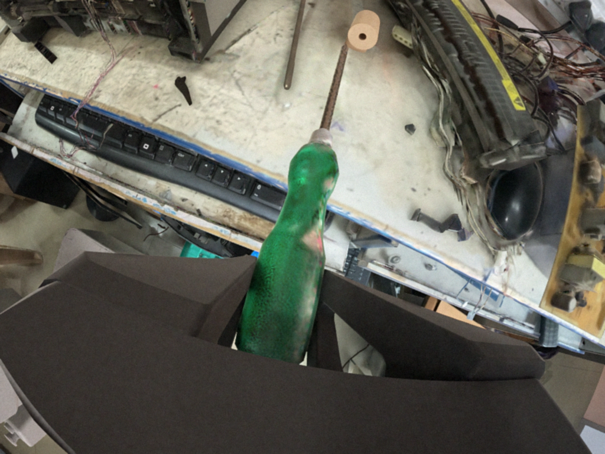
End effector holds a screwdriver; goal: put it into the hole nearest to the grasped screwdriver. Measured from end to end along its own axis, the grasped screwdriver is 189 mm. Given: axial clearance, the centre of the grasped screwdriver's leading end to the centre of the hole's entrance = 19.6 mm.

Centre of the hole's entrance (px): [362, 36]
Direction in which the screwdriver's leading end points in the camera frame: [0.21, -0.89, 0.41]
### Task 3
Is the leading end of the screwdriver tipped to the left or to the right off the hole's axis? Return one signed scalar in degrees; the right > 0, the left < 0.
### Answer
-3.7
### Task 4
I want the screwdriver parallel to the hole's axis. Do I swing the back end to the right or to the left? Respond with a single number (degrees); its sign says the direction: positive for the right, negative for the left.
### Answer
-3.7
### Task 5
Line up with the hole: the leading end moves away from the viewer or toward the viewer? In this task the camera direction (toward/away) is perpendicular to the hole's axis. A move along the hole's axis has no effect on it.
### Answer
Toward
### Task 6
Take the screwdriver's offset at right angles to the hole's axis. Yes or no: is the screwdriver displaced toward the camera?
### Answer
No
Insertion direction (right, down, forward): [0.26, -0.83, 0.50]
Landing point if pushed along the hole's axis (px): [349, 36]
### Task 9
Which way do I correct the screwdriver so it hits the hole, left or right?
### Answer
right
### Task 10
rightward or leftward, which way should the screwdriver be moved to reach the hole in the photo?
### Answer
rightward
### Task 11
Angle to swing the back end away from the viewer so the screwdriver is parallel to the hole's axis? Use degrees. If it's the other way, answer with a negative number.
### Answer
-5.5
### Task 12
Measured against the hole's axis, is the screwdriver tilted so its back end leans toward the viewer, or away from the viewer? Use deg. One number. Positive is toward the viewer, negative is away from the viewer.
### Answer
-5.5
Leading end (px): [345, 44]
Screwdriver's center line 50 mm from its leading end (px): [335, 84]
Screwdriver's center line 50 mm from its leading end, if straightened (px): [332, 75]
